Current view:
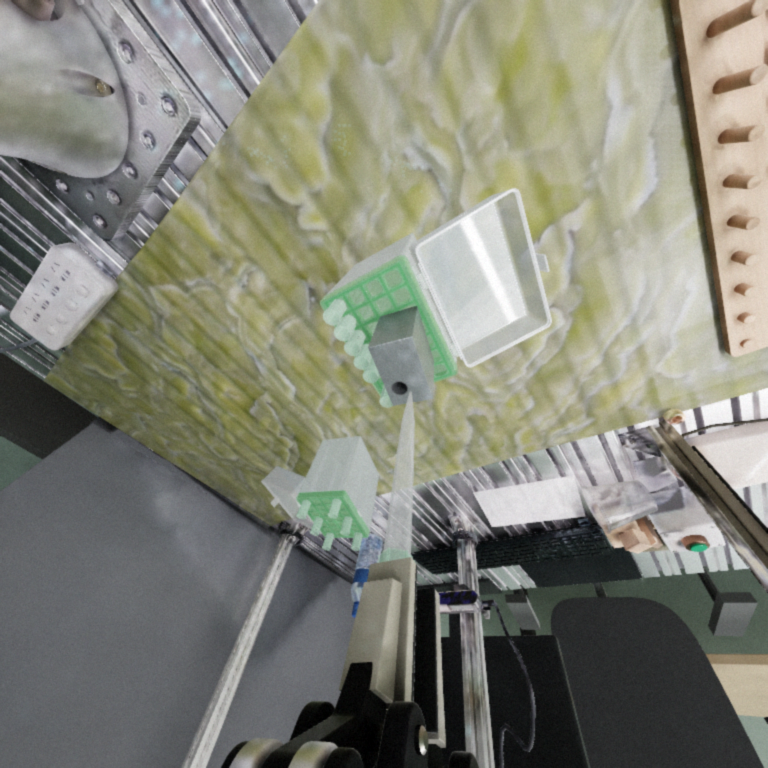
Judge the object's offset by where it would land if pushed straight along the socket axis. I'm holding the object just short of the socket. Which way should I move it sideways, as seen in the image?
Left.
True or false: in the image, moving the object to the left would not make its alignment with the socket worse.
True
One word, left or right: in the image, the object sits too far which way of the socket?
right
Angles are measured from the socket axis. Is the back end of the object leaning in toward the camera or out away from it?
toward
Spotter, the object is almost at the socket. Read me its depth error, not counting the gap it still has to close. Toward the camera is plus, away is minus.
+5 mm
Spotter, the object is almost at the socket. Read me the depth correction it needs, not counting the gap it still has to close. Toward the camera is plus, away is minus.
-5 mm
